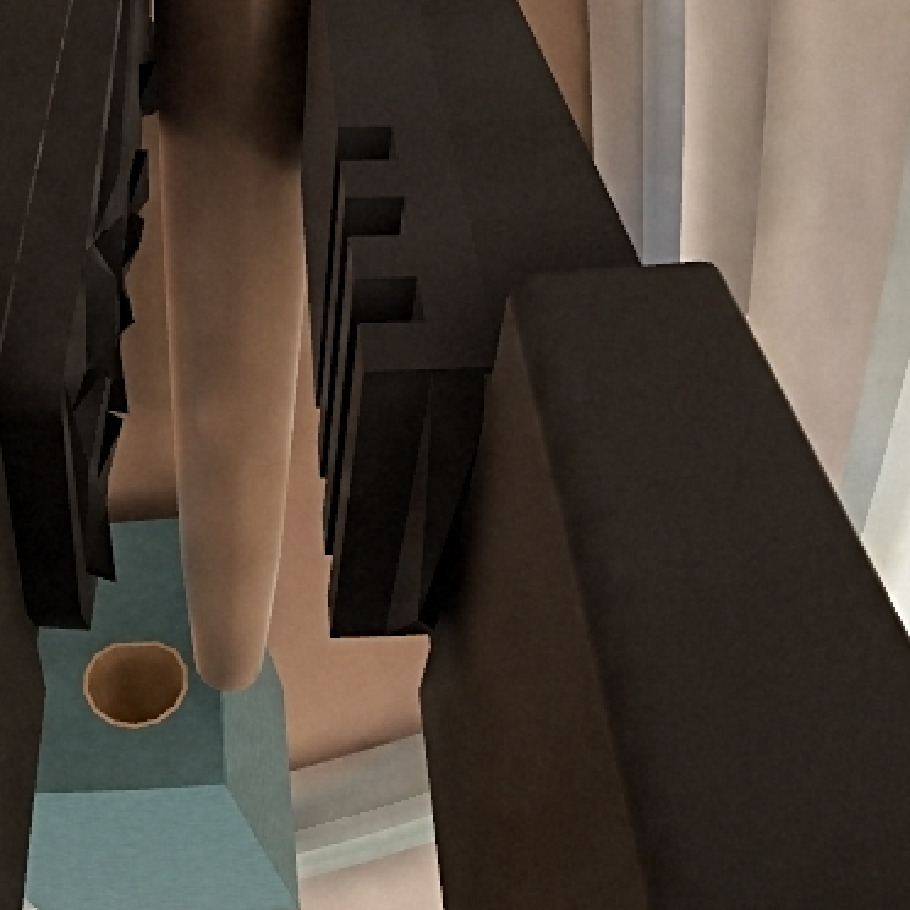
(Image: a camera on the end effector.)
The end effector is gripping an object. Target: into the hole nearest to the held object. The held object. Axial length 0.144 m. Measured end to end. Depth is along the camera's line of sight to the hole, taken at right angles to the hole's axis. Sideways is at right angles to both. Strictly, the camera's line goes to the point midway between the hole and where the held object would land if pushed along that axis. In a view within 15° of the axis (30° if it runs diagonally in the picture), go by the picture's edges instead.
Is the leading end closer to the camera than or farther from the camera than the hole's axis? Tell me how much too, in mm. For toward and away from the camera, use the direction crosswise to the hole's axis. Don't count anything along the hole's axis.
closer, 4 mm
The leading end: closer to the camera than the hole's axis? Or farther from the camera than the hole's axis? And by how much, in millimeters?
closer, 4 mm
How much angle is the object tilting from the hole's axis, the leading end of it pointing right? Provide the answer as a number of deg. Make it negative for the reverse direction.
-10
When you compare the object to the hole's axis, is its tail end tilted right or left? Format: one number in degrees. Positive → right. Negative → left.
10
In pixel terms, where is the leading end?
x=228, y=670
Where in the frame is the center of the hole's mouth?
x=134, y=682
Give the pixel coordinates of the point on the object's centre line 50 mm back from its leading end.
x=233, y=301
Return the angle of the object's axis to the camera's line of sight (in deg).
28°
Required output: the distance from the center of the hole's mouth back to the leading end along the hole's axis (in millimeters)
3 mm
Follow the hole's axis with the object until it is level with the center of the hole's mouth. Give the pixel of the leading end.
x=234, y=684
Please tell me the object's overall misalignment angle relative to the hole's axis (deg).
11°
